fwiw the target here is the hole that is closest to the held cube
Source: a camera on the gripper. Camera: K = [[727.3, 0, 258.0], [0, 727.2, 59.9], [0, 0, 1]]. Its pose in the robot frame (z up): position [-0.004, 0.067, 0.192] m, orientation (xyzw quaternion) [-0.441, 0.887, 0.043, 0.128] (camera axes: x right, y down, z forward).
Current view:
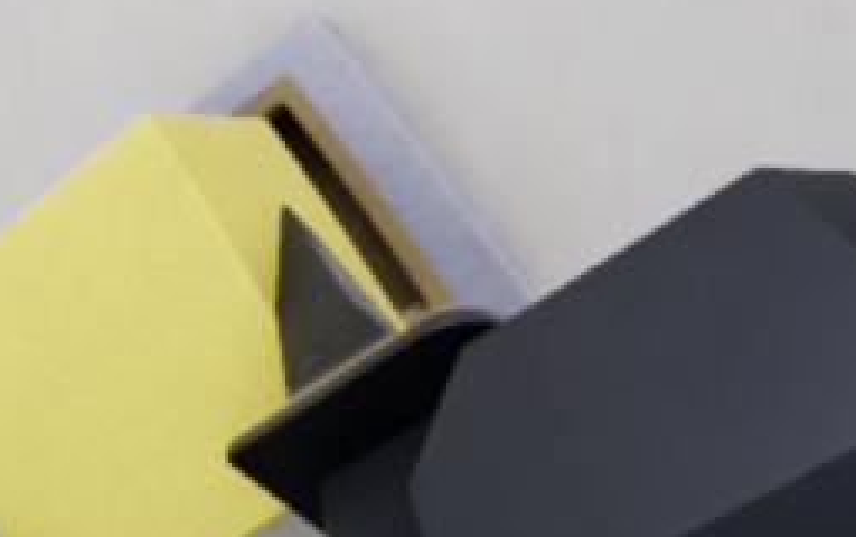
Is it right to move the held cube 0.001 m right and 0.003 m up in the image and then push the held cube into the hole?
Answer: Not yet. Swing the held cube's rear end 4° right and 3° down in the image, pivoting on its leading end. Then make that move, and push it straight in.
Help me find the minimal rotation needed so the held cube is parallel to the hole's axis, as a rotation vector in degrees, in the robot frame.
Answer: [1, -5, 0]
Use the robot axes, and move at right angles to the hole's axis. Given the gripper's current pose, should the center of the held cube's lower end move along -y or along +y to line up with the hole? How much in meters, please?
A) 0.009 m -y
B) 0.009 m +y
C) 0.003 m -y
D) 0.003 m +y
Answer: C
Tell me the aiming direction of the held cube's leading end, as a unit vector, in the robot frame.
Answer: [-0.08, -0.02, -1.00]
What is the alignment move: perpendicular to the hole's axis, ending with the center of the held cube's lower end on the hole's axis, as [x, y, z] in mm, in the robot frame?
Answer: [1.5, -2.7, 0.0]
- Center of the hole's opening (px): (258, 272)
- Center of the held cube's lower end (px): (236, 299)
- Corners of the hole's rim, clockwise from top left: (100, 239), (283, 98), (437, 309), (232, 445)
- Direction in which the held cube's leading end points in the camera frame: [0.33, 0.09, 0.94]
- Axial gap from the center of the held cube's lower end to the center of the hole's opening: 0.015 m
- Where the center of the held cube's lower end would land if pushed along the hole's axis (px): (253, 283)
